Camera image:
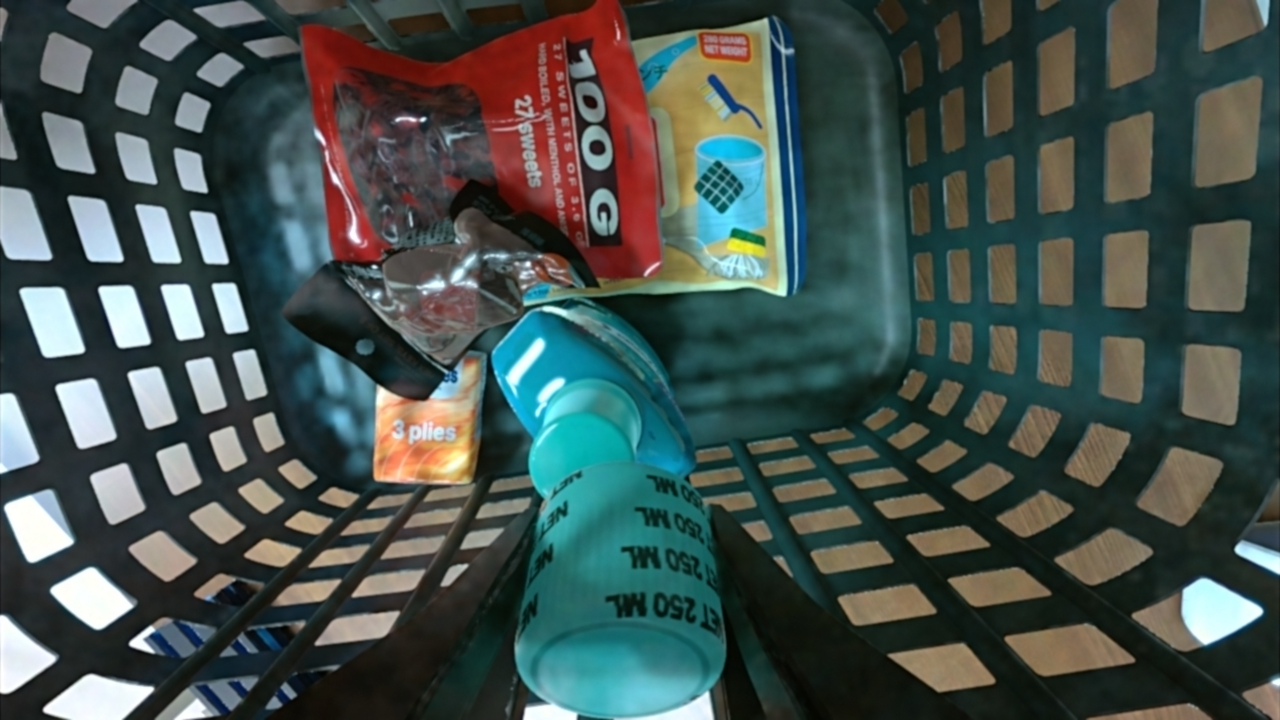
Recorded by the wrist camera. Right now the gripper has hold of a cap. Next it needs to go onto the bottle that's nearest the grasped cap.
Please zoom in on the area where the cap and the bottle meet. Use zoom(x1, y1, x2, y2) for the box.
zoom(310, 250, 780, 720)
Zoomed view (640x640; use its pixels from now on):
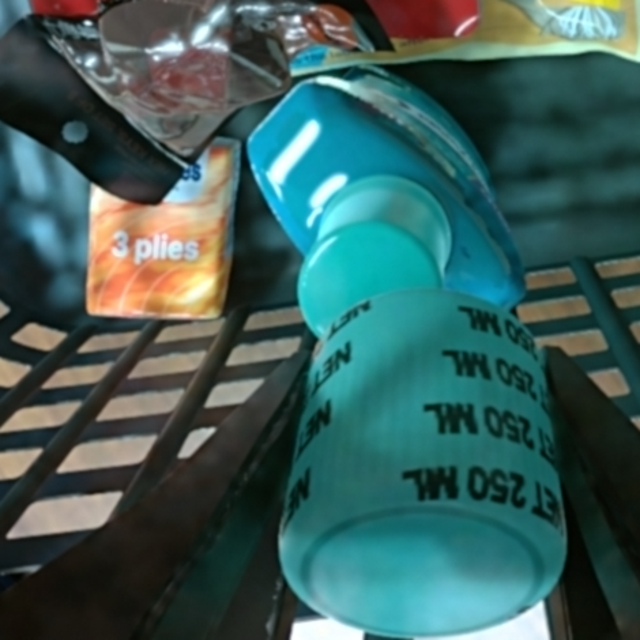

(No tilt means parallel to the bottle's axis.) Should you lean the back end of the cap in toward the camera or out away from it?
toward

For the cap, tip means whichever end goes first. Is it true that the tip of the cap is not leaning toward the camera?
No

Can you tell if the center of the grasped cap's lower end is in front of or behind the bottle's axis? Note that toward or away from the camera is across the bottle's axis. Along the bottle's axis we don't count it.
behind

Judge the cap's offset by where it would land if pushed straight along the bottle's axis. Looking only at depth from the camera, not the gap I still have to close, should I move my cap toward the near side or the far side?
Toward the near side.
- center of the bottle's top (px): (370, 293)
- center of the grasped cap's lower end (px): (427, 367)
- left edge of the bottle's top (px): (297, 284)
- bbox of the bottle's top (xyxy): [297, 224, 442, 361]
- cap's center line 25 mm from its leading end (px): (423, 545)
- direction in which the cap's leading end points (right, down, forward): [-0.01, -0.49, 0.87]
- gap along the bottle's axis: 13.1 mm
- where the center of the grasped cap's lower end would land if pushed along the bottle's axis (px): (429, 327)
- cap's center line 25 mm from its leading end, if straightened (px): (423, 487)
